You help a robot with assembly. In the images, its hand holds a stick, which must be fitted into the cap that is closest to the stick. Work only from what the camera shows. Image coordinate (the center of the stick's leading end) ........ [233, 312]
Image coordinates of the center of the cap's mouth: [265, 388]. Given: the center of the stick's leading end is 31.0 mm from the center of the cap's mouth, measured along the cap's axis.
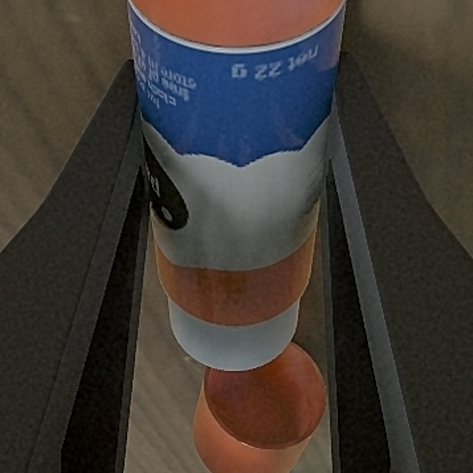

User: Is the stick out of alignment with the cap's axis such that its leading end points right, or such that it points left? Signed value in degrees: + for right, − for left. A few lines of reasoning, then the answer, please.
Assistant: Leading end at [233, 312]
50 mm back along its center line: [235, 135]
If it were straight, that would be at [285, 139]
The difference has a component of 48.2 px left
At about 6.84 px/mm, that's 48.2 / 6.84 = 7.0 mm
Its tail end leans asin(7.0 / 50) = 8° that way, so its leading end points right
=> 8
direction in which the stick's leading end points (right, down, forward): [0.01, 0.66, 0.75]
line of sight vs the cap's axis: 28°
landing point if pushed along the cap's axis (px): [212, 384]
